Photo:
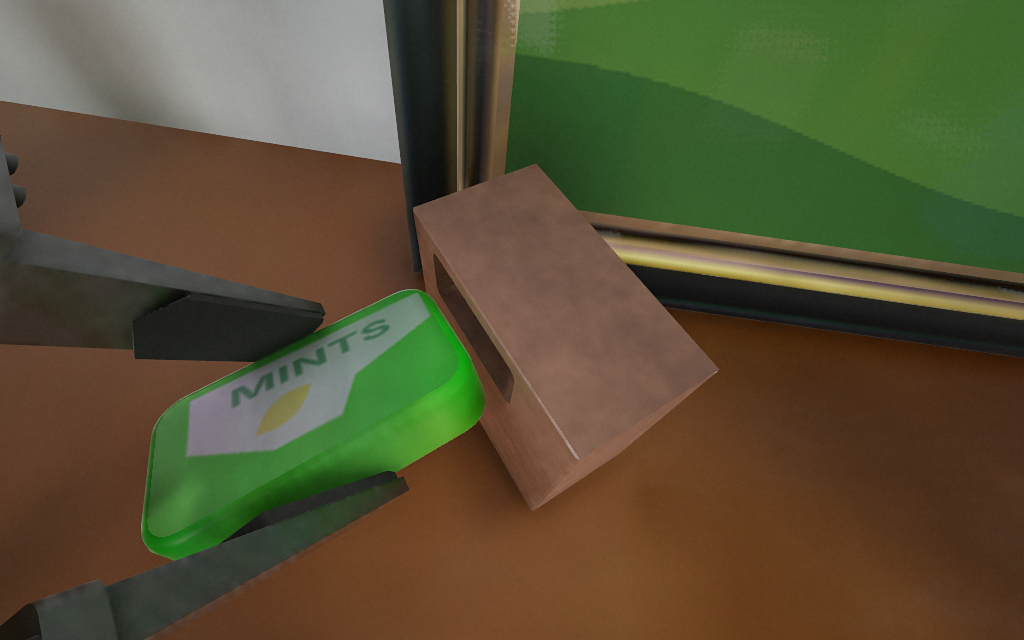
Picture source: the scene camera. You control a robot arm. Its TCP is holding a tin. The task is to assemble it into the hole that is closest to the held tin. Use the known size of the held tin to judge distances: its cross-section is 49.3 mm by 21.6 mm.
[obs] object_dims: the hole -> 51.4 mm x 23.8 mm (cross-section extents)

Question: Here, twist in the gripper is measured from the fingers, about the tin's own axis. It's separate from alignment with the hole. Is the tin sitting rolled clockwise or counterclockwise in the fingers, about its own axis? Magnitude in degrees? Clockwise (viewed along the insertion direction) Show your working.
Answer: Across its leading end, its midline runs from [435, 307] to [483, 383]
Square in the fingers, that would run from [429, 293] to [487, 394]
So it's rolled about 25° counterclockwise
Final answer: Counterclockwise, 25°
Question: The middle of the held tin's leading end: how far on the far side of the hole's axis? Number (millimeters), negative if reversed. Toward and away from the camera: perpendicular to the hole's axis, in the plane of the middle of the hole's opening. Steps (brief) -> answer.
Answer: Leading end at [457, 341], hole at [470, 327]
Gap along the axis ≈ 6.3 mm
Pushed straight in, it lands at [475, 333]
Its miss has a component of 1.5 px closer to the camera
Scale that way ≈ 0.74 px/mm
Offset = 1.5 / 0.74 = 2.0 mm
Final answer: -2.0
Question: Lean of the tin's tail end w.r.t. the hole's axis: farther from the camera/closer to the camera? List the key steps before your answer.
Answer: If it were straight, the tin would be seen about 79° from end-on
It's seen about 86° from end-on
Its tail end leans 86 - 79 = 7° farther from the camera, so its leading end points closer to the camera
Final answer: Farther
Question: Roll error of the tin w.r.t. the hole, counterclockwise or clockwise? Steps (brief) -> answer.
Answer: Across its leading end, its midline runs from [435, 307] to [483, 383]
Matched to the hole, that would run from [430, 296] to [487, 392]
So it's rolled about 19° counterclockwise
Final answer: Counterclockwise
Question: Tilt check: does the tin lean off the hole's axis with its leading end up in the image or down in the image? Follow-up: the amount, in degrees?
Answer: Up, 2°
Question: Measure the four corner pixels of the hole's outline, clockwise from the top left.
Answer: [432, 249], [515, 377], [509, 406], [437, 290]
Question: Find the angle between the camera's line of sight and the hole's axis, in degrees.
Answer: 76°
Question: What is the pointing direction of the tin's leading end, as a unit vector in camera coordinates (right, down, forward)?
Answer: [0.86, -0.46, 0.21]
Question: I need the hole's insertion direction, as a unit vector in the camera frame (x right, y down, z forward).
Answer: [0.85, -0.42, 0.32]
